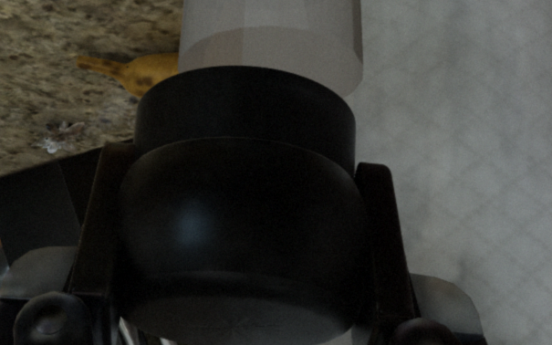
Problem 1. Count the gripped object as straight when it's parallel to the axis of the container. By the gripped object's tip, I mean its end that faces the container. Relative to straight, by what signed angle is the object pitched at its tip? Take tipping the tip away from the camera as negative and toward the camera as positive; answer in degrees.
-4°
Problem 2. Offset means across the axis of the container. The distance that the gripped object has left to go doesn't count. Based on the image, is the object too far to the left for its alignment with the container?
Yes
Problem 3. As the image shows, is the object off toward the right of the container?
No
